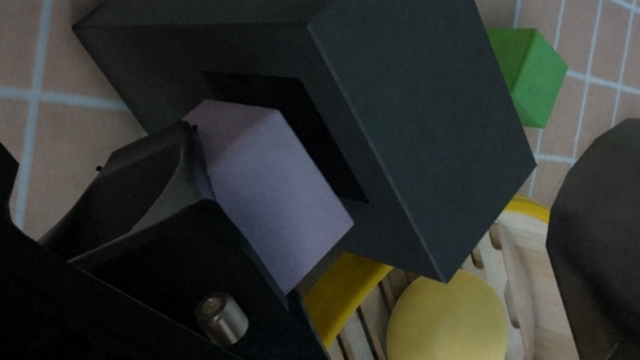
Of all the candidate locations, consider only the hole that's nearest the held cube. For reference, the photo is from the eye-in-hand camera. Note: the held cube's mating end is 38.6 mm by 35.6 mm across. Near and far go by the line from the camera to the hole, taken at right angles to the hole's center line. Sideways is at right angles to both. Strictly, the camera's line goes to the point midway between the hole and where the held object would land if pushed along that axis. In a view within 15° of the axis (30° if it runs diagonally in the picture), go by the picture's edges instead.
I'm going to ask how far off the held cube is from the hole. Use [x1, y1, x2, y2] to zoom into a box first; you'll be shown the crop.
[80, 0, 420, 340]
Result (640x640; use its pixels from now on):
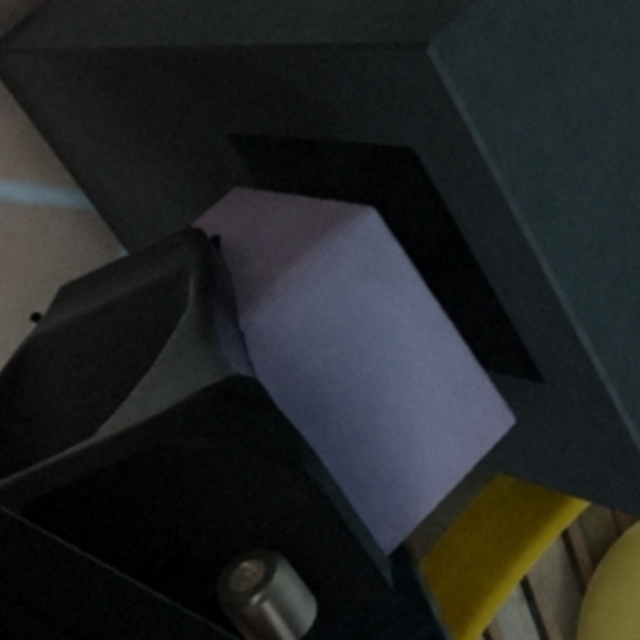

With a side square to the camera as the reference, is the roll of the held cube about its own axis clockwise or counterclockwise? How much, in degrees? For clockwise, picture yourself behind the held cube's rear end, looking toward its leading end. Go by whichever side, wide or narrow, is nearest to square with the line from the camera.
26.2° clockwise

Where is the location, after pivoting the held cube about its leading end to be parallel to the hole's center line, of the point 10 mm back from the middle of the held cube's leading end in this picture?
[323, 346]

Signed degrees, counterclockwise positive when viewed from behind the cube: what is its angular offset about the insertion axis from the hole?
+4.6

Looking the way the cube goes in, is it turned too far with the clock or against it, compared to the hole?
Against it

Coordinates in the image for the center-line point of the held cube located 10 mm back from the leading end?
[321, 346]

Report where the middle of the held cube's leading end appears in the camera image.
[373, 295]

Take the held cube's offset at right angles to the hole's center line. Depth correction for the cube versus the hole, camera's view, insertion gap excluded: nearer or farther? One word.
nearer

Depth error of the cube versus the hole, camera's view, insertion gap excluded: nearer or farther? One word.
farther

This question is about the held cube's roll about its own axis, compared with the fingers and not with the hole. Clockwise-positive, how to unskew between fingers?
+8.3°

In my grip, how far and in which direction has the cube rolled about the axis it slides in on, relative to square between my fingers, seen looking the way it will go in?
8.3° counterclockwise

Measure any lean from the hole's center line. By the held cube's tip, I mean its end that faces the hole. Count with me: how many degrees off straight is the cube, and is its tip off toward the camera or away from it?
4.1 degrees, toward the camera.

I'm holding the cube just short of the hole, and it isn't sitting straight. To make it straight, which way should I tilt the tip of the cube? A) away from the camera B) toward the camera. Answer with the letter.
A

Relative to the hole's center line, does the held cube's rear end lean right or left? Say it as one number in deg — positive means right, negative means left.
-1.5

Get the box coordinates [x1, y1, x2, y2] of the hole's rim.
[222, 133, 546, 384]

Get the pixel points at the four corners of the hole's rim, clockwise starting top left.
[222, 133], [412, 146], [546, 384], [354, 337]

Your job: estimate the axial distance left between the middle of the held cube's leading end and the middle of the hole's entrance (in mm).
2

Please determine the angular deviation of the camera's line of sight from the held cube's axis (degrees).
70.8

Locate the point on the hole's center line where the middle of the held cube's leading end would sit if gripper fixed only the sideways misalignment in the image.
[368, 266]

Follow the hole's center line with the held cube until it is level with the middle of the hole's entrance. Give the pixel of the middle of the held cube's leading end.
[384, 284]

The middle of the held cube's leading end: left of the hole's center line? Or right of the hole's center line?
Right

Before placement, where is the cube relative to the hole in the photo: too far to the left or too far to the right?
It's too far to the right.
